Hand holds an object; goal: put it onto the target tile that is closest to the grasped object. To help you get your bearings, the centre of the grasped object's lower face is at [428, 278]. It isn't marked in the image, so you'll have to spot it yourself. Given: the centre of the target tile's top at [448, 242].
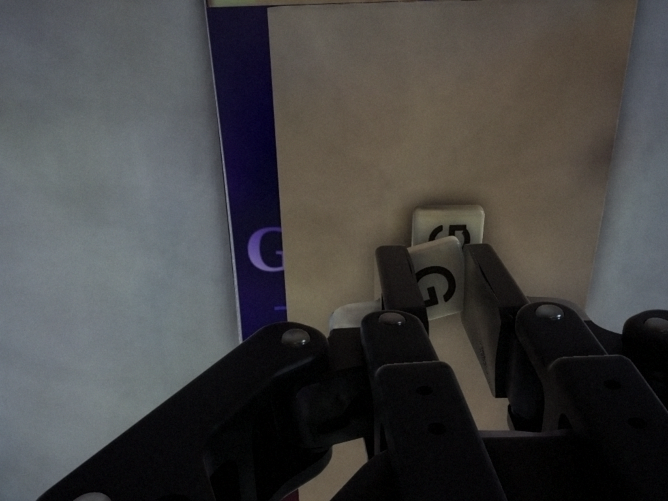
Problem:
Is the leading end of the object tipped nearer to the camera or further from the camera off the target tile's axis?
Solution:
further
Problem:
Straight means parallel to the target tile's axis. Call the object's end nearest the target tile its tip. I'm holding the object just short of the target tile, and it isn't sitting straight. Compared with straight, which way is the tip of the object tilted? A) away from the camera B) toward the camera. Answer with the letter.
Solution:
A
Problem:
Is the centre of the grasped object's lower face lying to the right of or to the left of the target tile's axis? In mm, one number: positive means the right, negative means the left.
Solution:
-7.9
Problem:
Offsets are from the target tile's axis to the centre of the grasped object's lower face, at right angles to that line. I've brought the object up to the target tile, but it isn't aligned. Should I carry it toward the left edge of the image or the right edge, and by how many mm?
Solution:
The right edge, 7.9 mm
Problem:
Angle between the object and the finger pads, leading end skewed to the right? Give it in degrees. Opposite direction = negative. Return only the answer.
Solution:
0
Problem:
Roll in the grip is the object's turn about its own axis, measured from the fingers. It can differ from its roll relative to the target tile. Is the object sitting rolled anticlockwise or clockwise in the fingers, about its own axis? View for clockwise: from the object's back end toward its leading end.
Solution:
anticlockwise
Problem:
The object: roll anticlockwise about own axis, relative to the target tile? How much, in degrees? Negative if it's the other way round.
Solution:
+15
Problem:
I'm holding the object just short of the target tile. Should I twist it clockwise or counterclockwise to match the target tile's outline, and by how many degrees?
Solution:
Clockwise, 15 degrees.
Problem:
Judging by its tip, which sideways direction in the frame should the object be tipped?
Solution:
Right
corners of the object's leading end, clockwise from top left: [382, 254], [456, 233], [472, 301], [401, 320]
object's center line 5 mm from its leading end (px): [431, 284]
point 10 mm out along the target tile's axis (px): [454, 259]
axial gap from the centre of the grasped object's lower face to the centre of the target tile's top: 14.7 mm
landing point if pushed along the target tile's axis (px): [421, 251]
